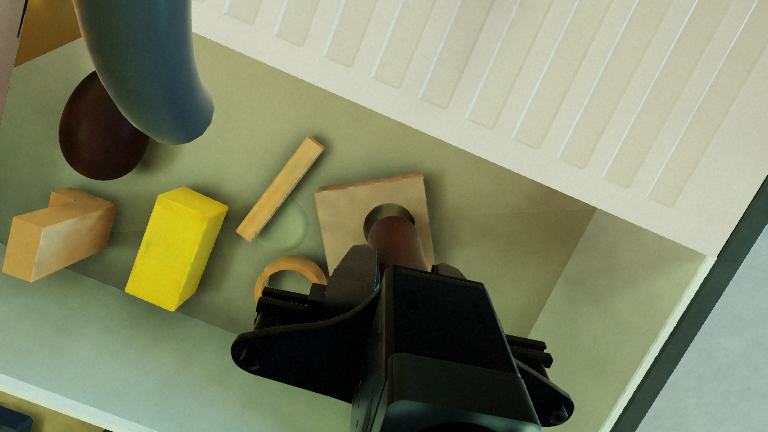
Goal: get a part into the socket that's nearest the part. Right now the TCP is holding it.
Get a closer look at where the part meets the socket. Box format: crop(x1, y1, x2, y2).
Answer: crop(330, 180, 450, 300)
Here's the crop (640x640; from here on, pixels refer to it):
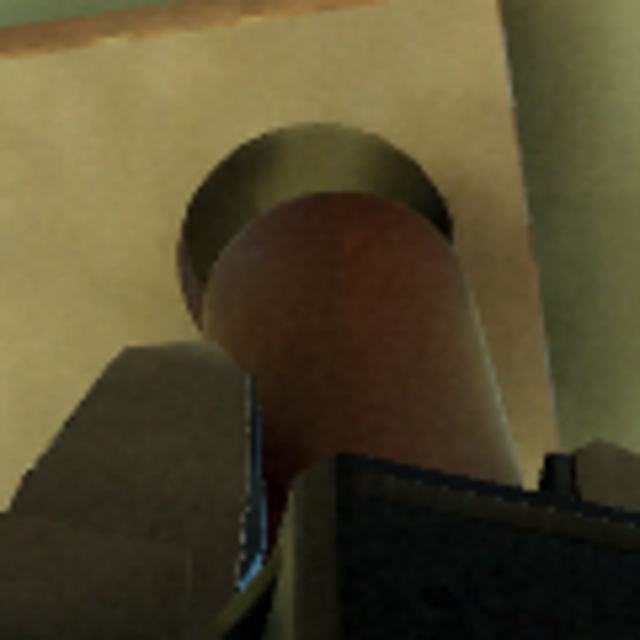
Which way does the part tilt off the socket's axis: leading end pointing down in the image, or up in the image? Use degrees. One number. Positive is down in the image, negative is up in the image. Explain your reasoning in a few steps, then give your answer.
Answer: Leading end at (337, 317)
30 mm back along its center line: (350, 437)
If it were straight, that would be at (337, 410)
The difference has a component of 27.2 px down in the image
At about 10.92 px/mm, that's 27.2 / 10.92 = 2.5 mm
Its rear end leans asin(2.5 / 30) = 5° that way, so its leading end points up in the image
Final answer: -5
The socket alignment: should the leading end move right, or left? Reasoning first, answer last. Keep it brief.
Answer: Leading end at (337, 317), socket at (317, 261)
Gap along the axis ≈ 5.5 mm
Pushed straight in, it lands at (337, 302)
Its miss has a component of 20.6 px right
Scale that way ≈ 9.82 px/mm
Offset = 20.6 / 9.82 = 2.1 mm
Final answer: Left
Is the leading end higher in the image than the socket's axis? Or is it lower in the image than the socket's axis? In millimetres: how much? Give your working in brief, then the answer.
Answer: Leading end at (337, 317), socket at (317, 261)
Gap along the axis ≈ 5.5 mm
Pushed straight in, it lands at (337, 302)
Its miss has a component of 41.8 px down in the image
Scale that way ≈ 9.5 px/mm
Offset = 41.8 / 9.5 = 4.4 mm
Final answer: Lower, 4.4 mm
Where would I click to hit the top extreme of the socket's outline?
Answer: (317, 123)
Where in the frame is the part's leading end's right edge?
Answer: (473, 316)
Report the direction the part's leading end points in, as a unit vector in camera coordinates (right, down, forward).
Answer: [-0.02, -0.30, 0.95]
